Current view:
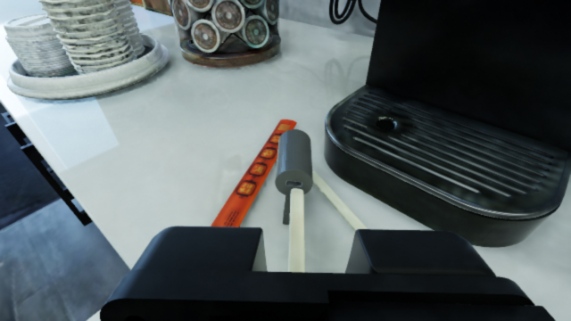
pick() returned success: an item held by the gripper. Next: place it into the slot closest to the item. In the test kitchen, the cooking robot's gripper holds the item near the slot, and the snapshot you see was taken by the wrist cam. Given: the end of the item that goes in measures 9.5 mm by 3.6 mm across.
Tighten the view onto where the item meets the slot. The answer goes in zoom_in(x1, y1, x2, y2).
zoom_in(240, 150, 340, 250)
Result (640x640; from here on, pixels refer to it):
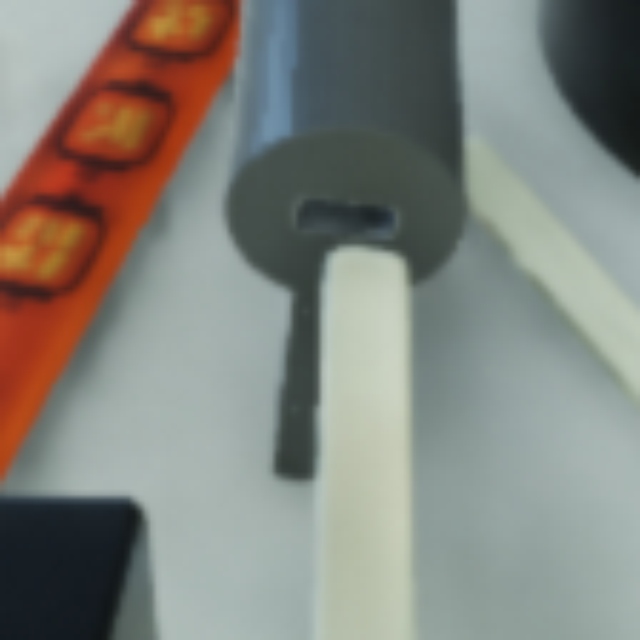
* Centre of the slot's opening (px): (345, 219)
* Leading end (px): (365, 254)
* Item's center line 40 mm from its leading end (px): (363, 582)
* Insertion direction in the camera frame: [0.04, -0.65, 0.76]
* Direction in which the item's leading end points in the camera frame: [0.03, -0.72, 0.69]
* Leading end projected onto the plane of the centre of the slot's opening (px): (365, 233)
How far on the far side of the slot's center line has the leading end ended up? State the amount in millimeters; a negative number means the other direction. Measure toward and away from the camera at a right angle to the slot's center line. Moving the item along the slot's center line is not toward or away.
2.2
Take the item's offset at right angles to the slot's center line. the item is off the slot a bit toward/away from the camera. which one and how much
away, 2.2 mm
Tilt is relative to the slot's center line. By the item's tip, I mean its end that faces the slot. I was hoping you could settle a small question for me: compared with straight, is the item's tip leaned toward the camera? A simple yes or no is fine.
Yes
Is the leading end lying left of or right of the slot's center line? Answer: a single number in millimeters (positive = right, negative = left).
2.3
